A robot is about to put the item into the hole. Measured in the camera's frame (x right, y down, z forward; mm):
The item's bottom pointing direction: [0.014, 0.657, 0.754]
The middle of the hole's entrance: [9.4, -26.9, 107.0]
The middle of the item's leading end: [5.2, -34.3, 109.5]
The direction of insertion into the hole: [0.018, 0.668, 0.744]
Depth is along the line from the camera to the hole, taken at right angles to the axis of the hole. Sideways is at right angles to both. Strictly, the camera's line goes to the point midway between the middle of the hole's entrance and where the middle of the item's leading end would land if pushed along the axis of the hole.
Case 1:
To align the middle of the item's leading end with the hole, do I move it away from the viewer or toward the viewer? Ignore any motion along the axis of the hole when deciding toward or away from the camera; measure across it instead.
Toward
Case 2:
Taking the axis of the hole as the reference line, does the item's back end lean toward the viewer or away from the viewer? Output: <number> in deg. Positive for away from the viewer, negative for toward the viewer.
-1
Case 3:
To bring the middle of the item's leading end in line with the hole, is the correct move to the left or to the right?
Right
